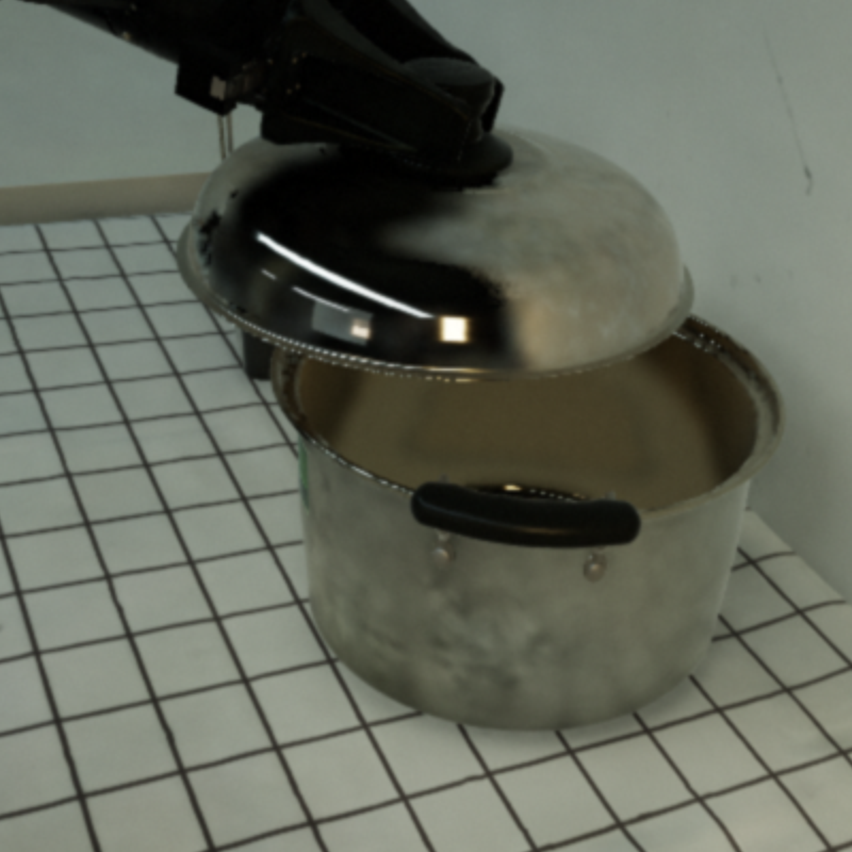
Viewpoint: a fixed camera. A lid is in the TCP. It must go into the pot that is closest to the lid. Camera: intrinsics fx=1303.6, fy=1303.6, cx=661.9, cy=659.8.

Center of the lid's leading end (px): (444, 260)
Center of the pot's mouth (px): (535, 375)
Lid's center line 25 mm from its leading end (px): (445, 202)
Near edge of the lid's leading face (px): (428, 379)
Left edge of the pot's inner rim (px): (280, 351)
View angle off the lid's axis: 67°
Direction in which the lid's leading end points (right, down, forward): [-0.13, 0.77, 0.63]
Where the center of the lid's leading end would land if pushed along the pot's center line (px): (440, 350)
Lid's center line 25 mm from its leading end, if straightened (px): (446, 202)
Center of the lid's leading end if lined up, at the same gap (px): (543, 285)

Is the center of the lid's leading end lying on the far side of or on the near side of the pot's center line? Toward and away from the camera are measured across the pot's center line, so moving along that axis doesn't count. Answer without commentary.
Far side

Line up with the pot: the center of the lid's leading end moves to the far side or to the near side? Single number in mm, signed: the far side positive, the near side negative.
-15

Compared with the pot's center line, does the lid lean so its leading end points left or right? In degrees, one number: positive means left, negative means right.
0

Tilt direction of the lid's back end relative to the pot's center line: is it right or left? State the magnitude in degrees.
0°
